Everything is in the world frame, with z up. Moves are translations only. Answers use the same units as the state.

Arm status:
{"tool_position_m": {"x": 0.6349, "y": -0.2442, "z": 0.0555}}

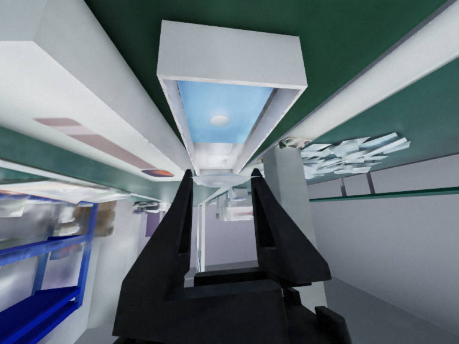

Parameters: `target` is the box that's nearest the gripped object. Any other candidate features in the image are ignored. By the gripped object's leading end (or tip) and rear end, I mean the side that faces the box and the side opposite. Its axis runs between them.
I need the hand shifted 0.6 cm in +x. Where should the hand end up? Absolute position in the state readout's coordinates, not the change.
{"x": 0.6409, "y": -0.2442, "z": 0.0555}
